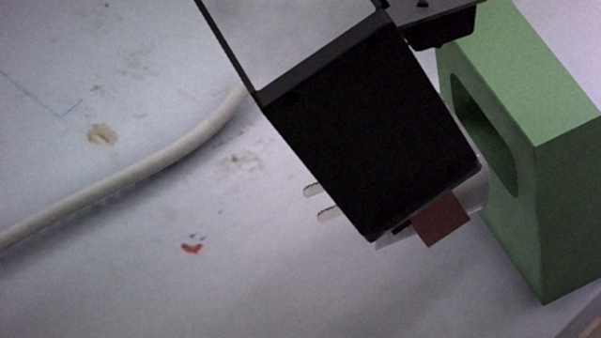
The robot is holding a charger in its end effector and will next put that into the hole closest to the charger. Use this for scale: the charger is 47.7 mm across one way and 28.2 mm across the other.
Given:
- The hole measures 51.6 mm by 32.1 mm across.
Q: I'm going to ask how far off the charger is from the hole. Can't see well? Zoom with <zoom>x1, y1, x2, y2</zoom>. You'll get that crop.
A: <zoom>291, 0, 601, 310</zoom>
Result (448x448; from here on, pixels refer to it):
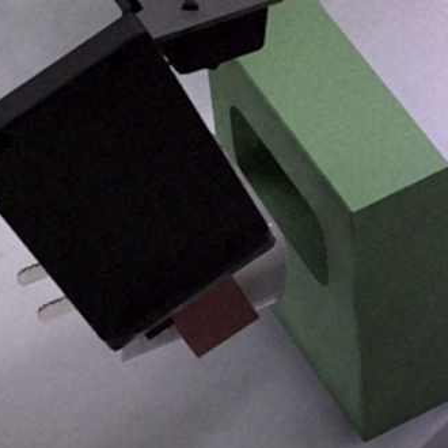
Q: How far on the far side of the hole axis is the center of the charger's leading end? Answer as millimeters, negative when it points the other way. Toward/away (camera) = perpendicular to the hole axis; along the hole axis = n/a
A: 0.6
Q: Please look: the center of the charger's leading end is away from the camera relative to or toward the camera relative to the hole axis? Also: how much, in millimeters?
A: Away, 0.6 mm
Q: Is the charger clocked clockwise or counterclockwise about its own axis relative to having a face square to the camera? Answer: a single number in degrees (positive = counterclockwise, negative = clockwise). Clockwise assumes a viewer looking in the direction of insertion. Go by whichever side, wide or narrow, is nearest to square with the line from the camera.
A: 34
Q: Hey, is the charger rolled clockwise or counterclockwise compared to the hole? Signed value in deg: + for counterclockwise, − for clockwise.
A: -2
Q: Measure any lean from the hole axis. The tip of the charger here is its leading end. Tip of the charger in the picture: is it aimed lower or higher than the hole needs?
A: lower
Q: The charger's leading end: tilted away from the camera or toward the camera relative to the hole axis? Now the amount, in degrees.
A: Away, 4°
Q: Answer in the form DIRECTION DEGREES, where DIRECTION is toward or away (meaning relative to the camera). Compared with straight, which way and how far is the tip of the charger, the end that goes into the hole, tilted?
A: away 4
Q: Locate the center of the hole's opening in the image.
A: (278,195)
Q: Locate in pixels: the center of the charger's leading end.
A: (248,211)
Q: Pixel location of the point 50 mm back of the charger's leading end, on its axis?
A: (77,279)
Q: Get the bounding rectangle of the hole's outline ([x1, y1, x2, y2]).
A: [229, 105, 328, 286]
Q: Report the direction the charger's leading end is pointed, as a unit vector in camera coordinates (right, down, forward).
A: [0.91, -0.36, 0.22]
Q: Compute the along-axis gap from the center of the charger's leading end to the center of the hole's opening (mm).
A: 9.1 mm
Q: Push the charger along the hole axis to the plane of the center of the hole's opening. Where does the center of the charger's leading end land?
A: (278,197)
